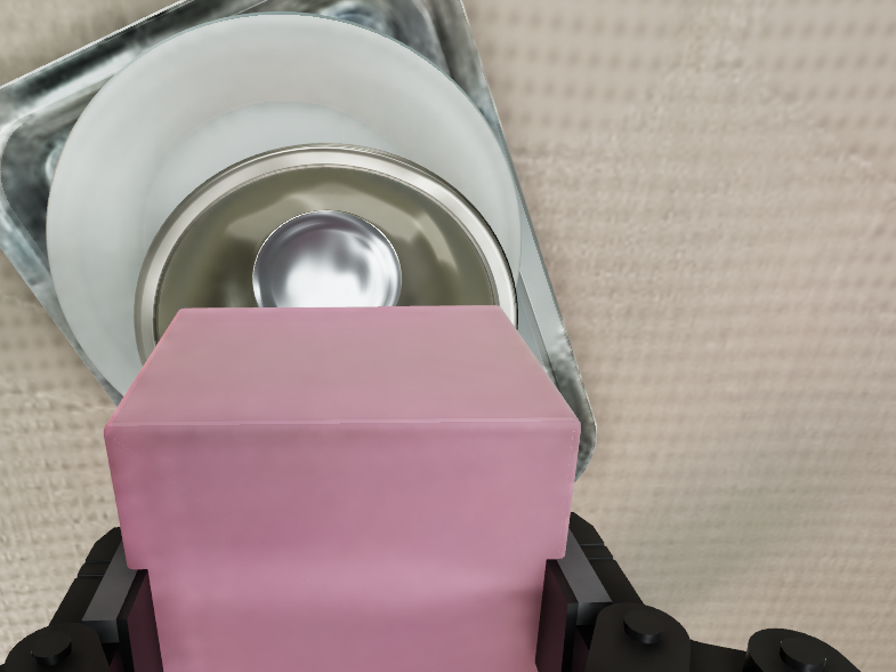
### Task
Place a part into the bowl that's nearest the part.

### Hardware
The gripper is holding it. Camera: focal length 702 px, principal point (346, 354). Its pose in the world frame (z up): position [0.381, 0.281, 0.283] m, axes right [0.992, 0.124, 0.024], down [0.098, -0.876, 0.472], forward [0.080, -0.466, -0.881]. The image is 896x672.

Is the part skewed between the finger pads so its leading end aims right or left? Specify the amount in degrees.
Right, 1°
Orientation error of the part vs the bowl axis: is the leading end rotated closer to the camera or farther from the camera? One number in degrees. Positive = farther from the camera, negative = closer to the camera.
6
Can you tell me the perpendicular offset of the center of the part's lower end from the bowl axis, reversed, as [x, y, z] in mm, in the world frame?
[-2.4, -15.6, 0.0]
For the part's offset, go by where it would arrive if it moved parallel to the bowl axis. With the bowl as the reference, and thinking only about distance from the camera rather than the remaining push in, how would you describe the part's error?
Closer to the camera than the target
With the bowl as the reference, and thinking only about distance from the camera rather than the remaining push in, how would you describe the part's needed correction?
Further from the camera
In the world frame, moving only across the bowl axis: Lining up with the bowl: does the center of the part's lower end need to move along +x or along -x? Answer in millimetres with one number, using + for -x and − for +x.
2.4
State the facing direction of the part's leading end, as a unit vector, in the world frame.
[0.02, -0.10, -0.99]
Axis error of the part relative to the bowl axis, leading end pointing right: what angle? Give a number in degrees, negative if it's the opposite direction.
0
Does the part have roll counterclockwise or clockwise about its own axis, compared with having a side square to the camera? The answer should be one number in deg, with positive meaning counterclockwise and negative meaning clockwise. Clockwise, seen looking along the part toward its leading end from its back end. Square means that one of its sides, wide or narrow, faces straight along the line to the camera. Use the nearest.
0
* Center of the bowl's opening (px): (327, 340)
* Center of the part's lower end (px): (344, 443)
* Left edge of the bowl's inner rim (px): (153, 343)
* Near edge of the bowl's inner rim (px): (323, 164)
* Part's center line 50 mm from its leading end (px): (348, 586)
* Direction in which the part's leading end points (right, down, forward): [-0.02, -0.38, 0.92]
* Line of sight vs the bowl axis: 27°
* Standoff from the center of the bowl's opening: 84.7 mm
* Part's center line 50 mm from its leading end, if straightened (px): (351, 608)
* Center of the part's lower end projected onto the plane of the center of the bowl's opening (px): (339, 301)
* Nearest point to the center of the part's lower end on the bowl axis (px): (327, 494)
